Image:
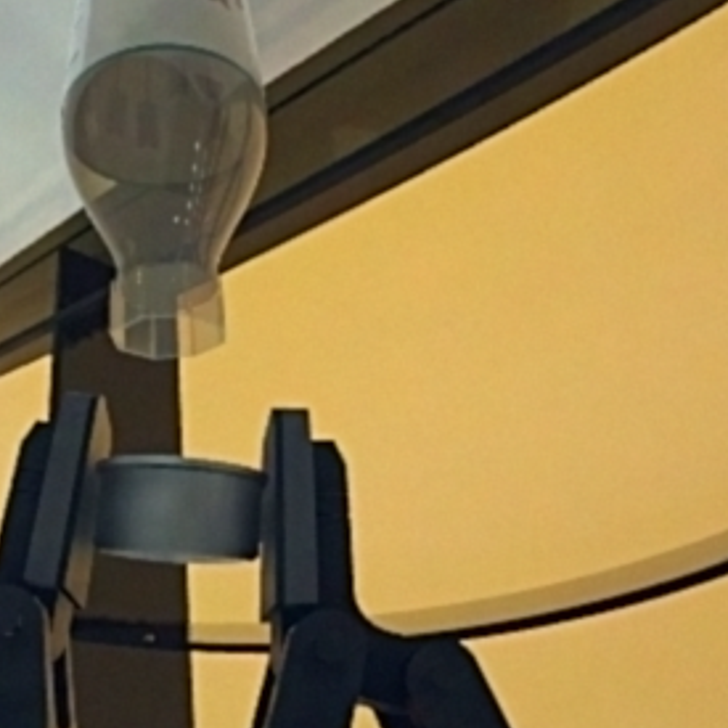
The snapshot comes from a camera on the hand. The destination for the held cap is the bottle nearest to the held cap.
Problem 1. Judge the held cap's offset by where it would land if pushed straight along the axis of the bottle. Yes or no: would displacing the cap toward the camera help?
No
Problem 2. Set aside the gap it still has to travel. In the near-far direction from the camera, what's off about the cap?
It's too near the camera.
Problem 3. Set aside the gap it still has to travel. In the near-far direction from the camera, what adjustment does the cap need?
Move it farther from the camera.
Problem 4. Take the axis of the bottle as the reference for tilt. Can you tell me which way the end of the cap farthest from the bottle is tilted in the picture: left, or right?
Left
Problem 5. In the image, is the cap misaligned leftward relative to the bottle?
No
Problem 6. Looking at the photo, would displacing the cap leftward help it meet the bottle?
Yes
